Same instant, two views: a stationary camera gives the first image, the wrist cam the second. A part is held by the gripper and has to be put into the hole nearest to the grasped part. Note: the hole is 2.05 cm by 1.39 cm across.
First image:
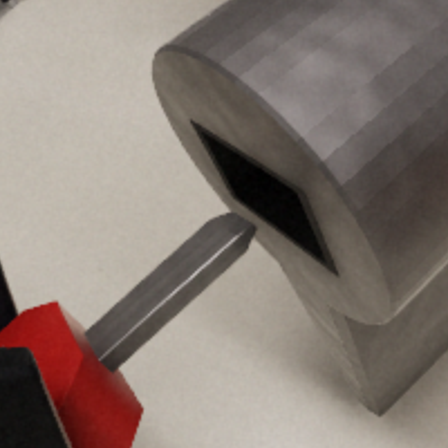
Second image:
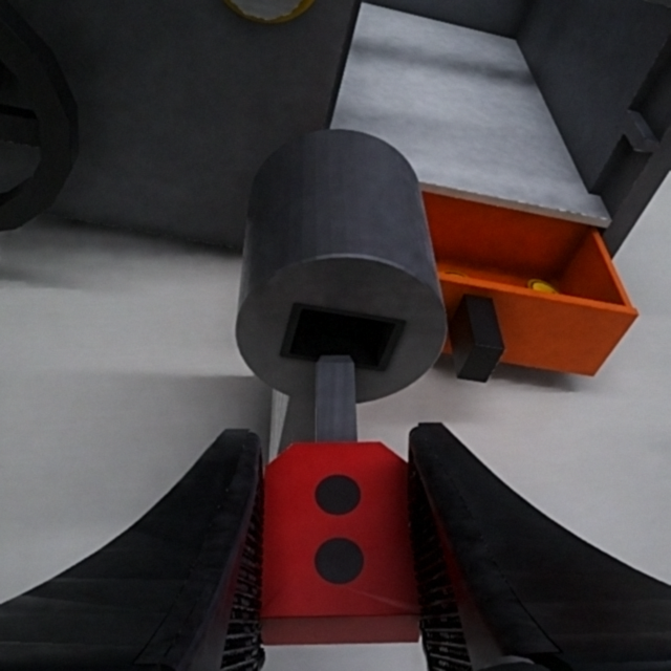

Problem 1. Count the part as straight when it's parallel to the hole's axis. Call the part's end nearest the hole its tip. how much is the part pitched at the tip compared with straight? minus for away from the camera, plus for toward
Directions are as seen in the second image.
+1.9°

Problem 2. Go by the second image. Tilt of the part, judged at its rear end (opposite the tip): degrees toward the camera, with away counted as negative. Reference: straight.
-1.9°

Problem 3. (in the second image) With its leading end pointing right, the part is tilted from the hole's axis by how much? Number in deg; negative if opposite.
0.6

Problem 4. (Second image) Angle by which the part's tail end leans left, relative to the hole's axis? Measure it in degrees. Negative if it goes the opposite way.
0.6

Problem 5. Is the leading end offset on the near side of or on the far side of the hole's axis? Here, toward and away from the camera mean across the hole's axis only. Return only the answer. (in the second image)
Far side

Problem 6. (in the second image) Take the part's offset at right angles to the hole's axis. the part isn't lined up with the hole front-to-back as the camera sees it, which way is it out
back, away from the camera

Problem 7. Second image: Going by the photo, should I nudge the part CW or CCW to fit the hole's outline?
Nudge it 14.3° CW.
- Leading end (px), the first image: (244,219)
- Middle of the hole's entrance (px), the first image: (262,195)
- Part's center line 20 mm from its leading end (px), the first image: (131,321)
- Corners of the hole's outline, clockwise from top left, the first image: (199,129), (296,191), (327,265), (236,197)
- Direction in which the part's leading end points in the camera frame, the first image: [0.73, -0.67, 0.13]
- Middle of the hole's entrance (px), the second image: (341,338)
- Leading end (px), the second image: (334,356)
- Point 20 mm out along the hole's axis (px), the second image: (344,411)
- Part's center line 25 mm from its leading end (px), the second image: (336,455)
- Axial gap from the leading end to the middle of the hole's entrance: 3.4 mm
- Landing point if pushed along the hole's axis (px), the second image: (334,345)
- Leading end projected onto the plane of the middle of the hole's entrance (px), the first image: (263,203)
